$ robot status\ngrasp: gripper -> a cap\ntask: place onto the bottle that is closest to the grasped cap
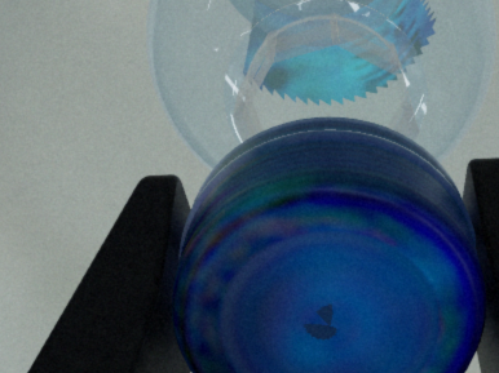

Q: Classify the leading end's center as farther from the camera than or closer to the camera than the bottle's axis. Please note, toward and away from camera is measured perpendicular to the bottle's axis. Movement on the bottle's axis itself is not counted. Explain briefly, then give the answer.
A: Leading end at (329, 244), bottle at (326, 124)
Gap along the axis ≈ 31.3 mm
Pushed straight on, it lands at (323, 136)
Its miss has a component of 11.5 px farther from the camera
Scale that way ≈ 6.19 px/mm
Offset = 11.5 / 6.19 = 1.9 mm
So: Farther
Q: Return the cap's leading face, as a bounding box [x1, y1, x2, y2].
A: [189, 115, 468, 357]
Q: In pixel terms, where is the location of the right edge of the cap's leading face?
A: (468, 237)
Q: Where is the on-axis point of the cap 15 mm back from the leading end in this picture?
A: (330, 322)
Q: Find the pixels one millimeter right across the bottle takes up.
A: 6.8
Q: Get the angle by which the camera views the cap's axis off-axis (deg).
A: 31 degrees
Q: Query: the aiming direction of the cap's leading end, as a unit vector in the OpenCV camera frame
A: [-0.03, -0.41, 0.91]
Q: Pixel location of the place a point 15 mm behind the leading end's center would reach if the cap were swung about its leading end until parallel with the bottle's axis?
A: (332, 321)
